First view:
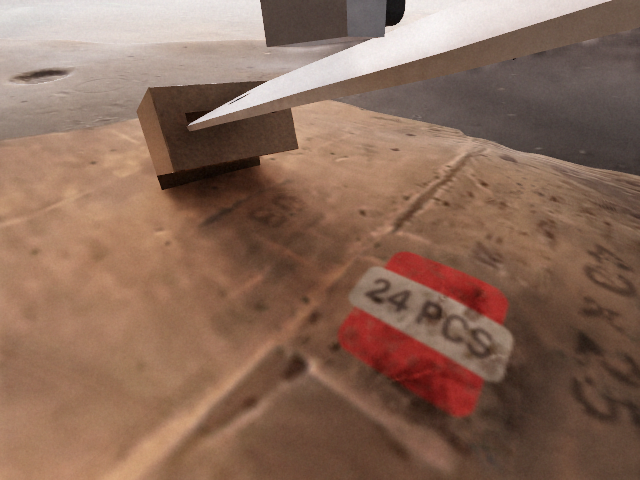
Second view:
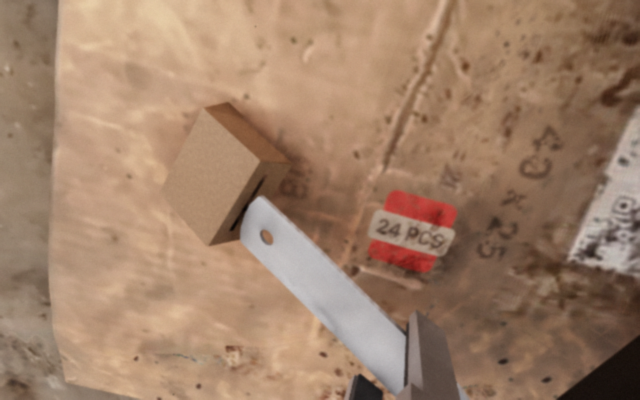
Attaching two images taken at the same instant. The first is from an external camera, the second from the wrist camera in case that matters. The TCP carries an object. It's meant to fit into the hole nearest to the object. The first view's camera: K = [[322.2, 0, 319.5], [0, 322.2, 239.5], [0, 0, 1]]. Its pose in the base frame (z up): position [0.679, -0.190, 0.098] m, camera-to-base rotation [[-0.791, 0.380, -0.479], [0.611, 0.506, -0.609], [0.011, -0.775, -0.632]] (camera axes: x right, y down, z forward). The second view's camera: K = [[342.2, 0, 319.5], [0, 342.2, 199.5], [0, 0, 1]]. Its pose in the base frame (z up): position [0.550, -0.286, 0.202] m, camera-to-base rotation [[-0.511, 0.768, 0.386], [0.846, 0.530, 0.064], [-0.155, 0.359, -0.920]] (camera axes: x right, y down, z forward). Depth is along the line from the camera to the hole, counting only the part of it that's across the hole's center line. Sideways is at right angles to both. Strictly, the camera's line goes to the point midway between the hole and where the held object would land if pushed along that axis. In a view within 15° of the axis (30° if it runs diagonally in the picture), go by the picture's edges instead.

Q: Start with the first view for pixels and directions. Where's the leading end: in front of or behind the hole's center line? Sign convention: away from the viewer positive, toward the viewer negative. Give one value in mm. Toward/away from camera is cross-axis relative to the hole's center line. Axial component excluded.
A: -3
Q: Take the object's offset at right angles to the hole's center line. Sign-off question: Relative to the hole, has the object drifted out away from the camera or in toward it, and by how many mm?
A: In toward the camera, 3 mm
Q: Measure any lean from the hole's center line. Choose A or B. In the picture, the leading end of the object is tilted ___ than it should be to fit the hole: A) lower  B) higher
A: B
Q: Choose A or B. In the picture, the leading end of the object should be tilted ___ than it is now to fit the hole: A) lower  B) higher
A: A
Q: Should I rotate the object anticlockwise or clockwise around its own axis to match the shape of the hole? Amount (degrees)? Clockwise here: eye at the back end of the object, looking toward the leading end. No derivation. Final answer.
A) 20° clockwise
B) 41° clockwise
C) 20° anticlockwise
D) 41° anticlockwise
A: A
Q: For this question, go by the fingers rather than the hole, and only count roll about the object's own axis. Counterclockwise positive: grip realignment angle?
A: -20°
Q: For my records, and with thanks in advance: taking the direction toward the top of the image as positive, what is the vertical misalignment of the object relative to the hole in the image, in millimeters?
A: +3 mm
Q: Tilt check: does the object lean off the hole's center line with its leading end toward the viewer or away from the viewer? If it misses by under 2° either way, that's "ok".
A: away
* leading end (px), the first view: [226, 106]
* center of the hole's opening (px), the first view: [234, 112]
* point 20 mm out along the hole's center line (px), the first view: [256, 100]
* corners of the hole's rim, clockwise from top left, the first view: [184, 112], [274, 103], [276, 112], [187, 122]
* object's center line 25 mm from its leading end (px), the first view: [254, 96]
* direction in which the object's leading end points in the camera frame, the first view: [-0.55, -0.23, 0.81]
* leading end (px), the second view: [246, 214]
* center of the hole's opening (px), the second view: [247, 203]
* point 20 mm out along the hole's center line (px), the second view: [276, 232]
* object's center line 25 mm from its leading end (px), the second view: [283, 251]
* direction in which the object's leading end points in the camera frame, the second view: [-0.72, -0.65, 0.24]
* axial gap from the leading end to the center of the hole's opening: 3 mm
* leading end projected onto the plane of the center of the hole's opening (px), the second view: [241, 209]
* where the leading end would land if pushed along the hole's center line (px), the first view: [223, 108]
